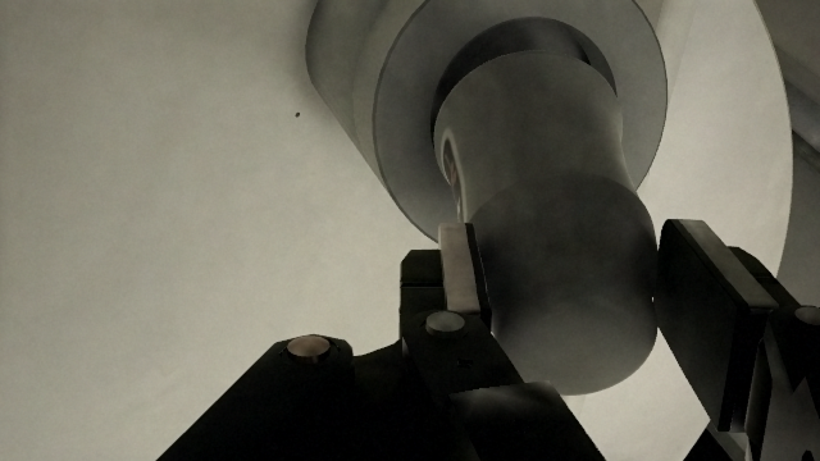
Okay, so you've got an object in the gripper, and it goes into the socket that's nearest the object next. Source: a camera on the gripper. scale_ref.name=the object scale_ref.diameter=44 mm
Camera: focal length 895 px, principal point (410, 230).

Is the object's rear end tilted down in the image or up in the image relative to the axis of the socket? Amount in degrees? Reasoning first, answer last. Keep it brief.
Leading end at (526, 133)
50 mm back along its center line: (561, 273)
If it were straight, that would be at (621, 196)
The difference has a component of 79.2 px down in the image
At about 4.99 px/mm, that's 79.2 / 4.99 = 15.9 mm
Its rear end leans asin(15.9 / 50) = 19° that way, so its leading end points up in the image
=> 19° down
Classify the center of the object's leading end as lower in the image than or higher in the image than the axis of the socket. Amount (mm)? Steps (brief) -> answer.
Leading end at (526, 133), socket at (525, 117)
Gap along the axis ≈ 9.2 mm
Pushed straight in, it lands at (513, 124)
Its miss has a component of 6.0 px down in the image
Scale that way ≈ 4.01 px/mm
Offset = 6.0 / 4.01 = 1.5 mm
=> 1.5 mm lower
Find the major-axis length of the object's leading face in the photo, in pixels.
189
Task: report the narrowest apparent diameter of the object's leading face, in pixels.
156
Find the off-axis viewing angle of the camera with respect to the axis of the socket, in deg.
24
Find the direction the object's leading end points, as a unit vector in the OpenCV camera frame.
[-0.03, -0.62, 0.78]
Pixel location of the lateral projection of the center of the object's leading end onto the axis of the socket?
(539, 126)
